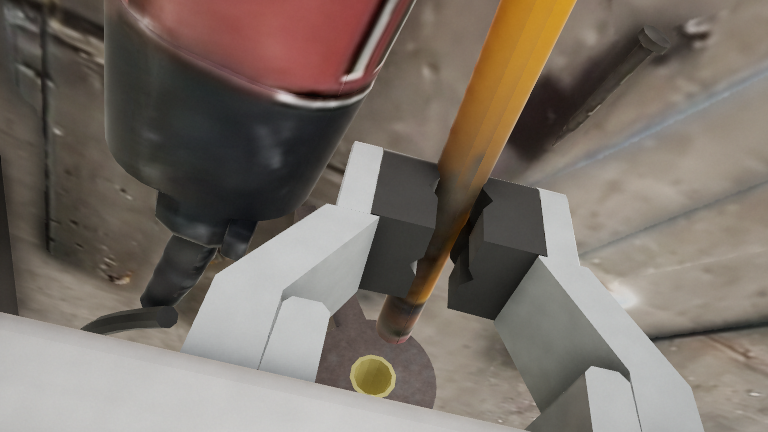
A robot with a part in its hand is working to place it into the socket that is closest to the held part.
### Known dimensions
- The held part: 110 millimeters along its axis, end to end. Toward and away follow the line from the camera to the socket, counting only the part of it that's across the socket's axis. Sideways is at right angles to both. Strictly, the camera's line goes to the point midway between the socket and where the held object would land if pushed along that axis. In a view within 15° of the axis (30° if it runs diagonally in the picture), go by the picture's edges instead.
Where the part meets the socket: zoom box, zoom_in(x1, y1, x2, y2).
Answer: zoom_in(260, 212, 480, 432)
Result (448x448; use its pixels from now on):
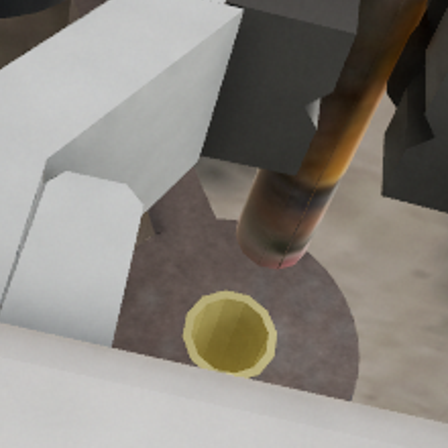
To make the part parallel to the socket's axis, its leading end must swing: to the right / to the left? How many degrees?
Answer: 1° right
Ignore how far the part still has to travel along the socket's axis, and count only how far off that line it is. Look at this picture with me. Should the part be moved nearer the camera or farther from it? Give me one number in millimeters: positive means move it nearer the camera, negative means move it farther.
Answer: -4 mm
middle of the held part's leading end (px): (267,244)
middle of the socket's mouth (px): (230,334)
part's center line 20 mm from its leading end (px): (311,146)
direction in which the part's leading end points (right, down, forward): [-0.21, 0.65, 0.73]
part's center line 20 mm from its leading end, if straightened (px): (309,145)
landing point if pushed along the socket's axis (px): (218,362)
